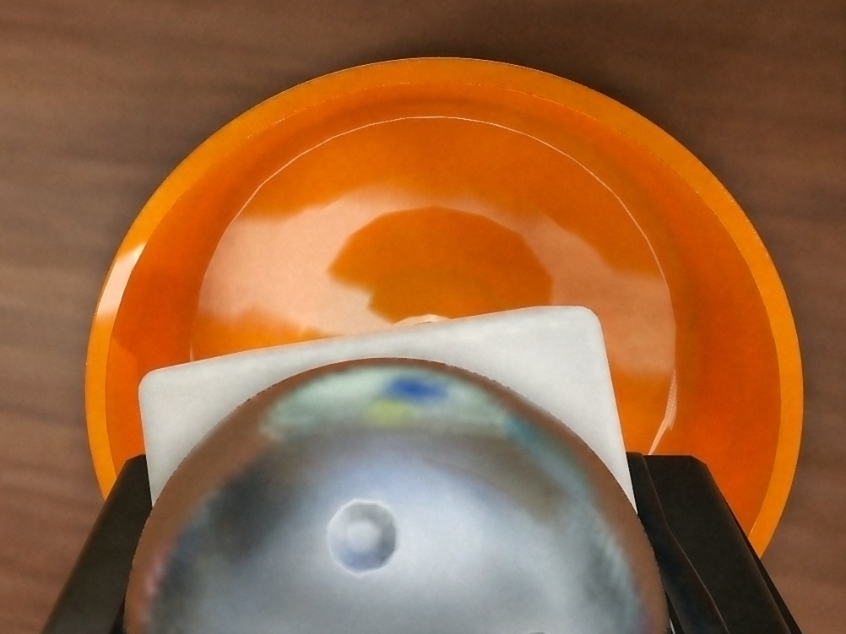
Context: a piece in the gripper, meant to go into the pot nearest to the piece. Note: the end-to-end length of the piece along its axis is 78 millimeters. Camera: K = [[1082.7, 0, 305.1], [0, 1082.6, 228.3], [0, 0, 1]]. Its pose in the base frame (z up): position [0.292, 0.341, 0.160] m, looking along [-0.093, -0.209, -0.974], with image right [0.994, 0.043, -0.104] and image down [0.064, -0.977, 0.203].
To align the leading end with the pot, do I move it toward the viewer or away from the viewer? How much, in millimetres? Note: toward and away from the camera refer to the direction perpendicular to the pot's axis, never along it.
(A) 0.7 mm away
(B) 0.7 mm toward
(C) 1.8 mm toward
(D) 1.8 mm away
B
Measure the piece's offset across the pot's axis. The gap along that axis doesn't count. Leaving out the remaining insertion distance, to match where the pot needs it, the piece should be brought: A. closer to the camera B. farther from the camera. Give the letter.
A
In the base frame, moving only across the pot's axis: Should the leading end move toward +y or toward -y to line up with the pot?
+y
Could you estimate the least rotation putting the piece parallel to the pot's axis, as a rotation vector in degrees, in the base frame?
[19, 2, 0]
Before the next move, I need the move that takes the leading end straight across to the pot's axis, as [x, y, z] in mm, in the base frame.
[1.9, 0.8, 0.0]
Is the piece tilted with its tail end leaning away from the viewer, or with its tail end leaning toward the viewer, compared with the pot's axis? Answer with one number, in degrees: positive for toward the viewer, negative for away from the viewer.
19
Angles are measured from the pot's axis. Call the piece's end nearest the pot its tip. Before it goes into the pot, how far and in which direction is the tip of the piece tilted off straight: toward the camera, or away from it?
19° away from the camera
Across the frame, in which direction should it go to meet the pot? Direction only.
right
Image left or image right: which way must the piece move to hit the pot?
Image right
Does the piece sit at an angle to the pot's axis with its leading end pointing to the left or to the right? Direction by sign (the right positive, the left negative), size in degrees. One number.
1
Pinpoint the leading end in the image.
(416, 486)
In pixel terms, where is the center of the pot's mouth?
(432, 417)
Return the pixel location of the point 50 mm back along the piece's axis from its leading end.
(403, 564)
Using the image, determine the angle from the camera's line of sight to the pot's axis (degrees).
22°
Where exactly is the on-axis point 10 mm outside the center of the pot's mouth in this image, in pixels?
(433, 449)
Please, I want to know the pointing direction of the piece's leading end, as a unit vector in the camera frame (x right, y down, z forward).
[0.12, 0.13, 0.98]
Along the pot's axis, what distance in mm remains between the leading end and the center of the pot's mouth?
18.8 mm
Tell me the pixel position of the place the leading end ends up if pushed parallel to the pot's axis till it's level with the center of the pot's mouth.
(417, 422)
